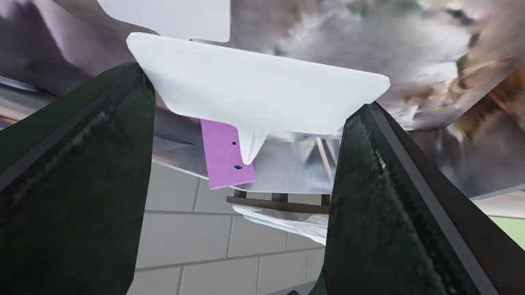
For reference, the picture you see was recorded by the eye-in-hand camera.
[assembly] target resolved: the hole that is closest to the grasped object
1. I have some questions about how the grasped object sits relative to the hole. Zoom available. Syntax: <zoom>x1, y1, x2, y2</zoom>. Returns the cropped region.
<zoom>190, 120, 290, 220</zoom>
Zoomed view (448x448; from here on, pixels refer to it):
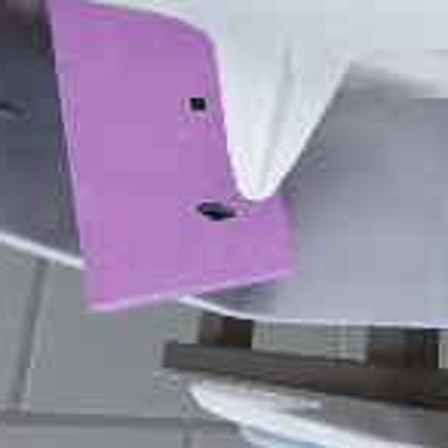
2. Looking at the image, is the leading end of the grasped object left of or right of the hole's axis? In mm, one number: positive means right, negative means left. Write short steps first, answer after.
Leading end at [254, 196], hole at [216, 210]
Gap along the axis ≈ 23.3 mm
Pushed straight in, it lands at [249, 217]
Its miss has a component of 32.7 px right
Scale that way ≈ 5.37 px/mm
Offset = 32.7 / 5.37 = 6.1 mm
So: +6.1
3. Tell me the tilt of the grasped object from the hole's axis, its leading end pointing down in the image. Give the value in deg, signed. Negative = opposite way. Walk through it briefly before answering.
Leading end at [254, 196]
50 mm back along its center line: [277, 80]
If it were straight, that would be at [272, 114]
The difference has a component of 34.5 px up in the image
At about 9.25 px/mm, that's 34.5 / 9.25 = 3.7 mm
Its tail end leans asin(3.7 / 50) = 4° that way, so its leading end points down in the image
So: +4
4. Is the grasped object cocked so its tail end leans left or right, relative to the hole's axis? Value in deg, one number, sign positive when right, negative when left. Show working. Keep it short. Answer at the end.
Leading end at [254, 196]
50 mm back along its center line: [277, 80]
If it were straight, that would be at [272, 114]
The difference has a component of 5.1 px right
At about 9.66 px/mm, that's 5.1 / 9.66 = 0.5 mm
Its tail end leans asin(0.5 / 50) = 1° that way, so its leading end points left
So: +1
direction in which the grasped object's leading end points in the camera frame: [-0.13, 0.33, 0.94]
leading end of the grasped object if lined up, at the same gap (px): [216, 188]
